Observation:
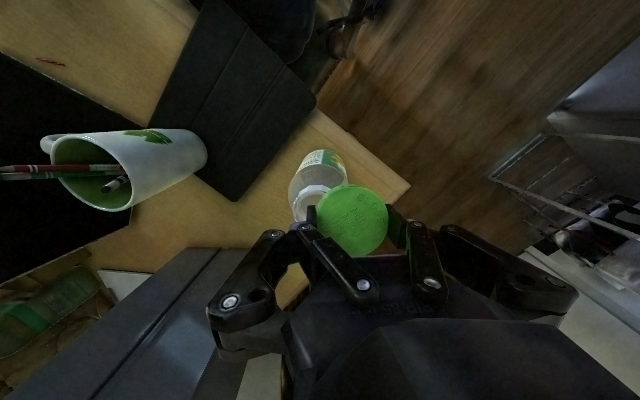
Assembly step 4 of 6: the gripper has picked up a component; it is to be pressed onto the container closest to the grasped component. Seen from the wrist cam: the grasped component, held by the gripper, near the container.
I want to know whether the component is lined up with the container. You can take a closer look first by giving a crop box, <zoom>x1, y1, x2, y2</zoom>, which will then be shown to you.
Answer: <zoom>260, 90, 450, 280</zoom>
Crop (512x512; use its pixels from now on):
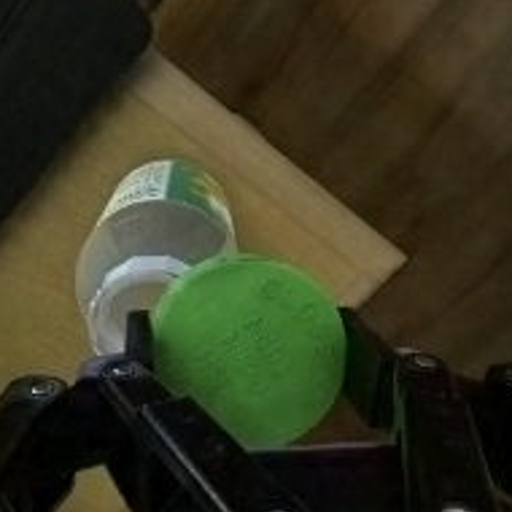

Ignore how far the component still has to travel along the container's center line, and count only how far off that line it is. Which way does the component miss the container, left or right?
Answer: right

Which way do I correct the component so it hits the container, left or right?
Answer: left

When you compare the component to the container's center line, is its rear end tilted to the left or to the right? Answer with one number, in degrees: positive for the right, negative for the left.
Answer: 6

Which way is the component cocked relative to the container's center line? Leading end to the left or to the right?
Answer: Left

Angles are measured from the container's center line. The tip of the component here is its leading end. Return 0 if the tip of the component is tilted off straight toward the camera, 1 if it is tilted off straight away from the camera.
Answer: 1

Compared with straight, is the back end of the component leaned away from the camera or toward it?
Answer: Toward the camera

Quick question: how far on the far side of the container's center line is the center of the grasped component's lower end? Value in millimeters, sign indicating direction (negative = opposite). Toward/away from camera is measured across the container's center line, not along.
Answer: -13.5

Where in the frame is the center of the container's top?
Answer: (152, 330)

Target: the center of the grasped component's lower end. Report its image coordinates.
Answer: (237, 343)

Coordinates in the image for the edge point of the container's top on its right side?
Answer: (219, 331)

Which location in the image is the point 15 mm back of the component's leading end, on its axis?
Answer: (246, 356)

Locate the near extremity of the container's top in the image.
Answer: (151, 268)

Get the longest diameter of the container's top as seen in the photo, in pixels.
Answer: 132 px

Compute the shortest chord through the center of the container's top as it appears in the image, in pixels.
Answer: 114 px

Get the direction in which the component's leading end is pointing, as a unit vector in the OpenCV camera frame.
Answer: [-0.04, -0.18, 0.98]

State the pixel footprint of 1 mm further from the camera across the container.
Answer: 2.2

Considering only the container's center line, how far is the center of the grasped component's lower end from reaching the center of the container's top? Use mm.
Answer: 32.7 mm

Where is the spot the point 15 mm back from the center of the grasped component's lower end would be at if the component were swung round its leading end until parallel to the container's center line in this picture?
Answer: (241, 368)

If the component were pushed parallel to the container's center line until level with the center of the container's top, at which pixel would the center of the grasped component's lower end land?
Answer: (231, 300)
